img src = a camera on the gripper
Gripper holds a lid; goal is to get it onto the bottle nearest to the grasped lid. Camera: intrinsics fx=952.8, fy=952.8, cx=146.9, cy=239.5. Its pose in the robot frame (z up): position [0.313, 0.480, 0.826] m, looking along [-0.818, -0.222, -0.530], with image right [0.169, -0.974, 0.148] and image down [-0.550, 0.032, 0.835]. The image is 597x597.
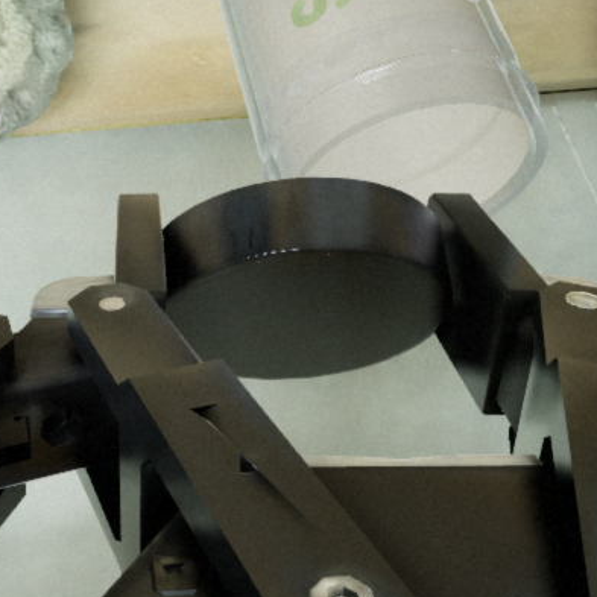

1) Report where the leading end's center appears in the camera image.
[292, 258]

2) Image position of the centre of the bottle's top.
[411, 185]

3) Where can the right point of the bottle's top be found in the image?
[550, 142]

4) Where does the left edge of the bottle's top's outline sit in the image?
[281, 225]

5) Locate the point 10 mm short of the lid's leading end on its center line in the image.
[298, 309]

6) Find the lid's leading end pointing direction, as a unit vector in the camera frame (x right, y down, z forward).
[-0.03, -0.86, 0.51]

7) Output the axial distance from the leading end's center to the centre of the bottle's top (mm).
5 mm

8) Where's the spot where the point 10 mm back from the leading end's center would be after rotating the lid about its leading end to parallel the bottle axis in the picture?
[305, 308]

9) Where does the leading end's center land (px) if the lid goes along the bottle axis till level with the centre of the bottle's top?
[285, 232]

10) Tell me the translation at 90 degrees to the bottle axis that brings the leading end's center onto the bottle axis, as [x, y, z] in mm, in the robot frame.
[13.5, -18.7, 0.0]

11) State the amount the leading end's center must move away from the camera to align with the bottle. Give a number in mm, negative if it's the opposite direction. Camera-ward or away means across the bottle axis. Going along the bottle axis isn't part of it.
-3

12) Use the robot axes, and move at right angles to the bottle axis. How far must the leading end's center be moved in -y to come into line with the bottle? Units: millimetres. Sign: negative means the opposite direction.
19

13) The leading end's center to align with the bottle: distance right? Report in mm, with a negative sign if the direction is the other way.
23

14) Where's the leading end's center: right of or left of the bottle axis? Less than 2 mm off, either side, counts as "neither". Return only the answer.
left
